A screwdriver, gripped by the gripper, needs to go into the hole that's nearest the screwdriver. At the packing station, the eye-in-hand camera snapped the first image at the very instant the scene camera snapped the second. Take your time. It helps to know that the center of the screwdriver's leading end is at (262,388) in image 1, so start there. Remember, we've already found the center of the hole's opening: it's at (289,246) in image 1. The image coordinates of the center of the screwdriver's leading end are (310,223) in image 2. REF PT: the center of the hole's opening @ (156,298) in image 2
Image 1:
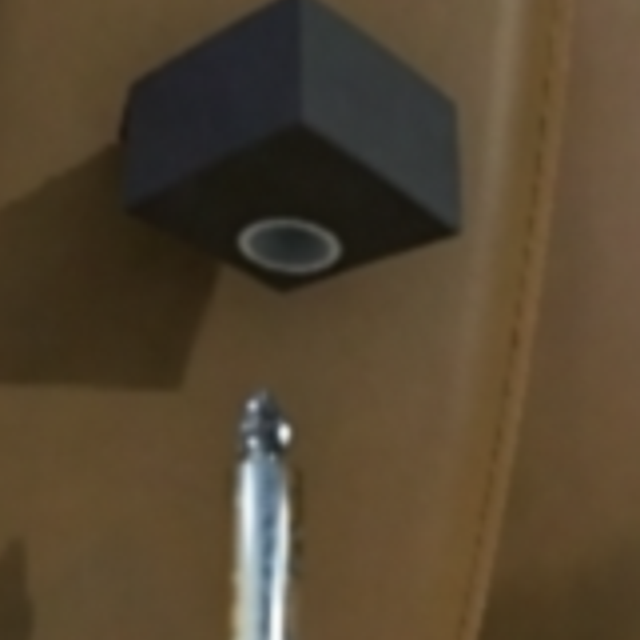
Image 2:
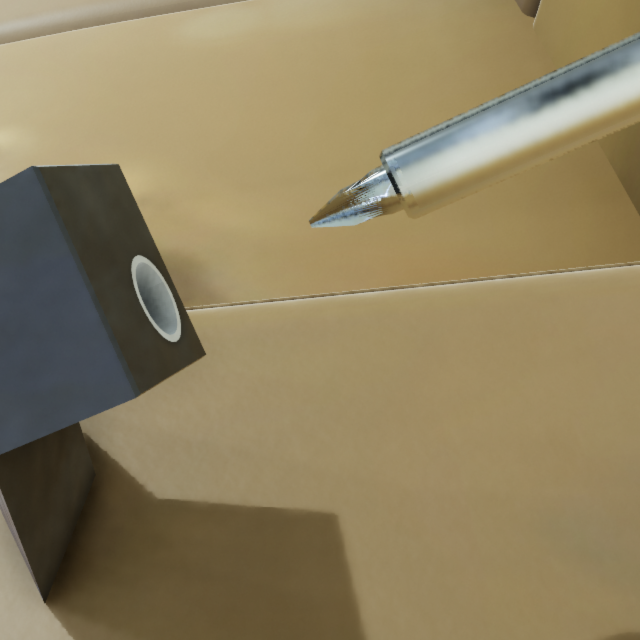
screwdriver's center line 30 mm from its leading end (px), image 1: (263,617)
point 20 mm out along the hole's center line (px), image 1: (285,372)
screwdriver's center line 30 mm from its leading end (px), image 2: (549,117)
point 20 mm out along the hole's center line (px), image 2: (287,238)
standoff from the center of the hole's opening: 24.4 mm
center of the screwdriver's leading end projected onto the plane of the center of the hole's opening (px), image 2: (145,299)
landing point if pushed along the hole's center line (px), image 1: (268,231)

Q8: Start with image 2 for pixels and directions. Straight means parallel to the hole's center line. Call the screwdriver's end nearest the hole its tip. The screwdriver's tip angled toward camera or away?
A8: toward

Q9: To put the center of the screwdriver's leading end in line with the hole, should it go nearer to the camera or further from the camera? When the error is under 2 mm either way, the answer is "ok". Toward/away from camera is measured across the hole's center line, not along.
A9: further
